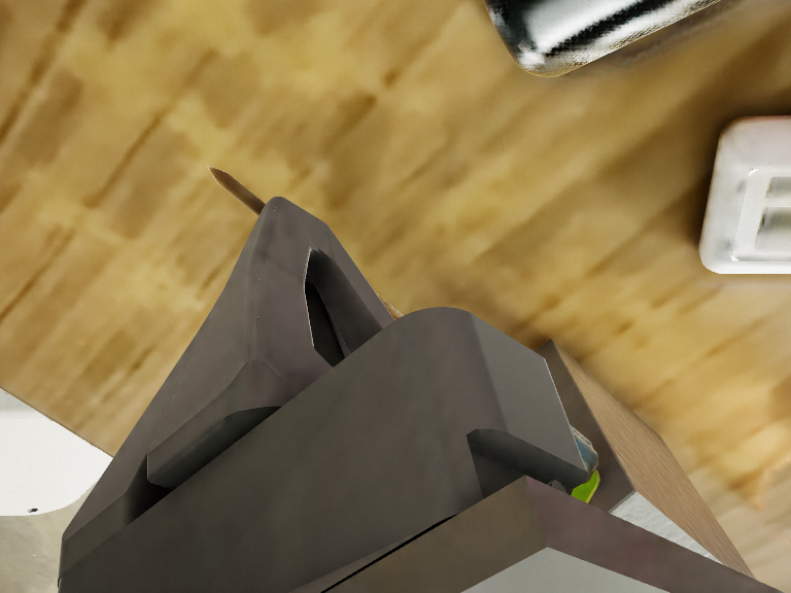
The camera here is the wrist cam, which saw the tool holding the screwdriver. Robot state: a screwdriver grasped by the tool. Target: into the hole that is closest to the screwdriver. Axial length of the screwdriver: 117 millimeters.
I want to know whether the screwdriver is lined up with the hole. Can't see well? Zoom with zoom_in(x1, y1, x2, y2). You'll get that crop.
zoom_in(530, 360, 700, 530)
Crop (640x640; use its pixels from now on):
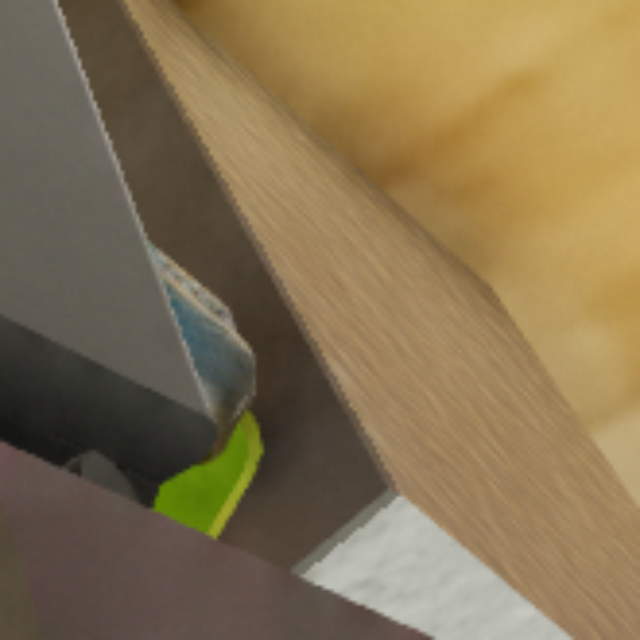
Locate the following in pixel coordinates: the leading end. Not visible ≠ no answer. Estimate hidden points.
(196, 412)
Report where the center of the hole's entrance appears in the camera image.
(131, 490)
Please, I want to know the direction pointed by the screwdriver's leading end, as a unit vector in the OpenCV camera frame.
[0.71, 0.58, 0.41]
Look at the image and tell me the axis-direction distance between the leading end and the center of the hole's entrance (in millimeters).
0.6 mm
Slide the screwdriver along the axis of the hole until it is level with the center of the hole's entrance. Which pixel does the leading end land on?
(202, 417)
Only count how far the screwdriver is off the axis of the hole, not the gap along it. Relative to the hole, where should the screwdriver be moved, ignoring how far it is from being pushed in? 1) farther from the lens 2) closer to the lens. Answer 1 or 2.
1
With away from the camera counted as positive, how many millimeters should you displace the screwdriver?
1.0 mm
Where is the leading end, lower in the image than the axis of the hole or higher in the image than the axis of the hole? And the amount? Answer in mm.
Higher, 6.7 mm
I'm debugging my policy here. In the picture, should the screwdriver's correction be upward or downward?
Downward
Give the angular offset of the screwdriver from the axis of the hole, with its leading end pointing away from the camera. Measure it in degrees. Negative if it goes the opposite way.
4.2
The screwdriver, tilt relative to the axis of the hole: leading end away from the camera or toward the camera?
Away
